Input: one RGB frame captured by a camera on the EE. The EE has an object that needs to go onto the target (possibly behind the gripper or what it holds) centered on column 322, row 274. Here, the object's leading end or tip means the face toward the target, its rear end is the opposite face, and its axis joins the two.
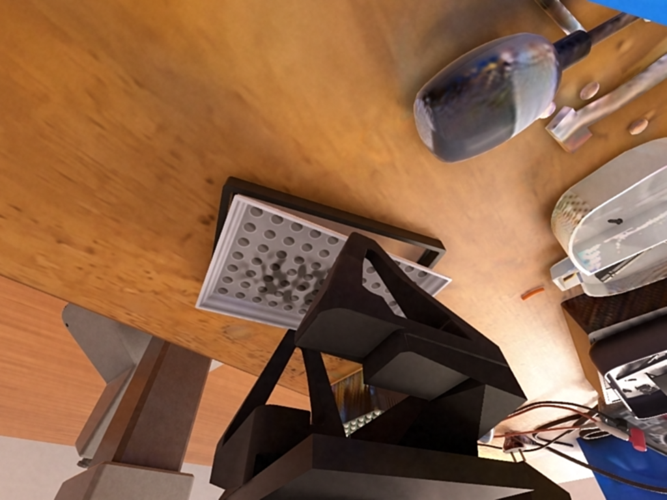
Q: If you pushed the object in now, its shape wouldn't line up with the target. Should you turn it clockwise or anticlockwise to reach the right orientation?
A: Turn it anticlockwise.

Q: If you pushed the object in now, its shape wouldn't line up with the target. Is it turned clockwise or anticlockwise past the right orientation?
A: It's turned clockwise past it.

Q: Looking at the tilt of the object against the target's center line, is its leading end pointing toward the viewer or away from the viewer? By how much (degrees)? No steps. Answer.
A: 0 degrees

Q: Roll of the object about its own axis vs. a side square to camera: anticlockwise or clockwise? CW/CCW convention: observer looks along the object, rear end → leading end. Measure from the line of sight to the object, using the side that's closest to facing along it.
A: Clockwise

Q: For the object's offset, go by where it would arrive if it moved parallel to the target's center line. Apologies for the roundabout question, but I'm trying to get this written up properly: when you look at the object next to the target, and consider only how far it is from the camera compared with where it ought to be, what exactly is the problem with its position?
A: It's too close to the camera

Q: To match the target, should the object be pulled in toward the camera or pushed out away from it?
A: Pushed out

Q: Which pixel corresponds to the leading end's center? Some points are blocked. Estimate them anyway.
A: [323, 280]

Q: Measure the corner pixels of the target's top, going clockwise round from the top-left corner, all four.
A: [222, 182], [449, 250], [382, 329], [204, 296]

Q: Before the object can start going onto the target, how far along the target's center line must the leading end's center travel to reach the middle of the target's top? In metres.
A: 0.0120 m

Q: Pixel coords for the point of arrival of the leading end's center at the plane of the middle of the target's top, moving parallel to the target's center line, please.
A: [322, 267]

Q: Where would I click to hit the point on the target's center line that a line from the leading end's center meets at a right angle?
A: [322, 287]
